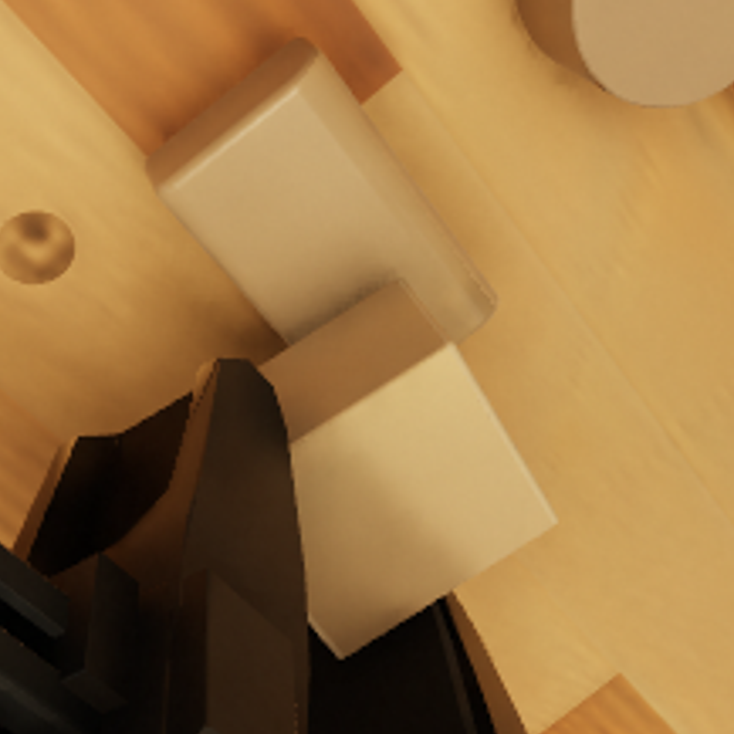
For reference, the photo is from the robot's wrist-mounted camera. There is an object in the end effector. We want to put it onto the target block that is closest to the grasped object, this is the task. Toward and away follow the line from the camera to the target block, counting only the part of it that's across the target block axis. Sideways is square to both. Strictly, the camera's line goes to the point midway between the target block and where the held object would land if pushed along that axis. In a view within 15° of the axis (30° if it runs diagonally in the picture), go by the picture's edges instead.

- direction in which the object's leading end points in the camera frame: [-0.25, -0.45, 0.86]

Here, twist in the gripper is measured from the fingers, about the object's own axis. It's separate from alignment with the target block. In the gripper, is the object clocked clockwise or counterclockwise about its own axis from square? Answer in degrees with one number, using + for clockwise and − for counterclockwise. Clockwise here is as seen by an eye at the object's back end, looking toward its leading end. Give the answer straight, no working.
6
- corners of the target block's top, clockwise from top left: (153, 193), (314, 62), (502, 318), (363, 427)
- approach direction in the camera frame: [-0.27, -0.44, 0.86]
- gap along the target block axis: 2.1 mm

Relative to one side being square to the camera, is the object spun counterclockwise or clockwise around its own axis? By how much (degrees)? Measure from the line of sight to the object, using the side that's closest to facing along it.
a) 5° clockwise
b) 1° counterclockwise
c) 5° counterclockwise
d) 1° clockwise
c

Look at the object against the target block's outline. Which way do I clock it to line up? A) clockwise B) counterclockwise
B

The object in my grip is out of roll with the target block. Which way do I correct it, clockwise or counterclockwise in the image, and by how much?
Counterclockwise, by 6°.

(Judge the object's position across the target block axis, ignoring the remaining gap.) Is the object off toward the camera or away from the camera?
away from the camera

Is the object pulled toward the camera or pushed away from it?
pushed
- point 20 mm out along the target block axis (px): (406, 345)
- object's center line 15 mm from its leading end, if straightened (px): (390, 501)
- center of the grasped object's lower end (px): (345, 426)
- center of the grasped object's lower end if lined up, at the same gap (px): (346, 268)
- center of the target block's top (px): (340, 260)
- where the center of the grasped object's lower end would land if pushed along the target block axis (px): (340, 417)
